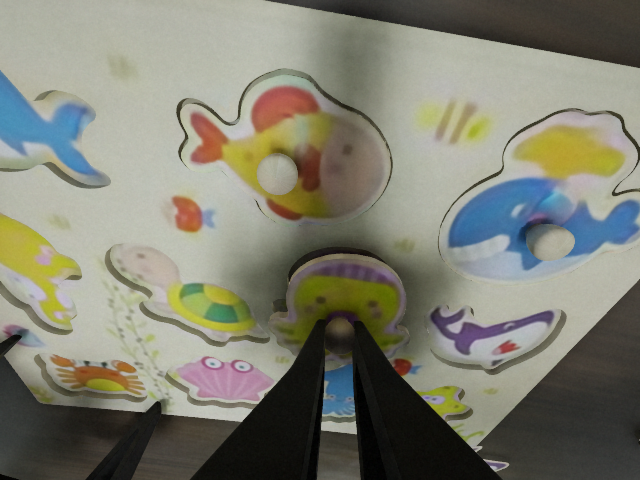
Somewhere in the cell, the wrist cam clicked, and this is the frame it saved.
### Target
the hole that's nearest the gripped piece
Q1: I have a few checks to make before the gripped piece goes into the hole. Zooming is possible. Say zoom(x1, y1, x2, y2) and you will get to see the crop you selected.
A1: zoom(220, 190, 450, 420)
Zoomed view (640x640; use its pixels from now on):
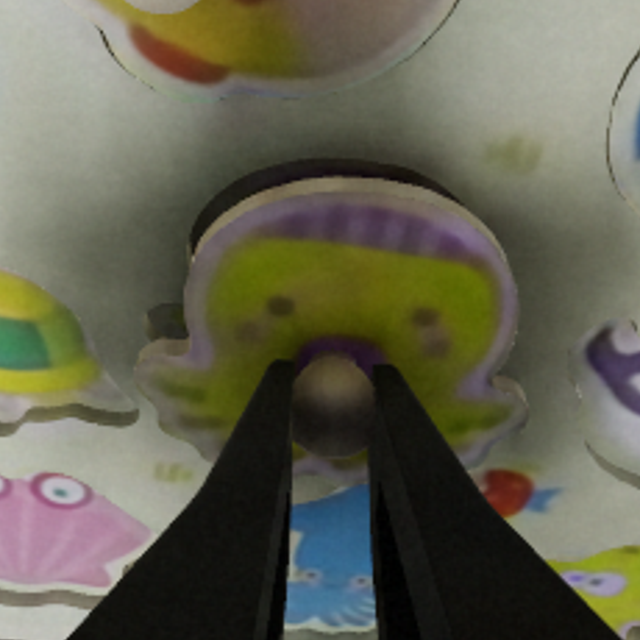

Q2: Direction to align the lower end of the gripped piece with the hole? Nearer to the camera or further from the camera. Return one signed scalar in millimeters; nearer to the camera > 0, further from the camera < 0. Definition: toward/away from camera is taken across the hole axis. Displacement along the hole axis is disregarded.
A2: -4.9

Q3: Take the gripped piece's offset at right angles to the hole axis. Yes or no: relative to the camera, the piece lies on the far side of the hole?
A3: No

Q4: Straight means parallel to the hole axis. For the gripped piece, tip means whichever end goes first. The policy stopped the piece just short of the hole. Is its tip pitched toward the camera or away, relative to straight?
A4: Its tip is pitched away from the camera.

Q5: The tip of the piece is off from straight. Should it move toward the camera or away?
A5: toward
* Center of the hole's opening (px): (328, 314)
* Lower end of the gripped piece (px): (337, 350)
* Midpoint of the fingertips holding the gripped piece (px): (331, 393)
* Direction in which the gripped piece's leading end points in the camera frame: [0.04, -0.47, 0.88]
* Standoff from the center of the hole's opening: 12.5 mm
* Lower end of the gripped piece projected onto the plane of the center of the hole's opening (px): (334, 292)
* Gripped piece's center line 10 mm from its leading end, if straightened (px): (340, 405)
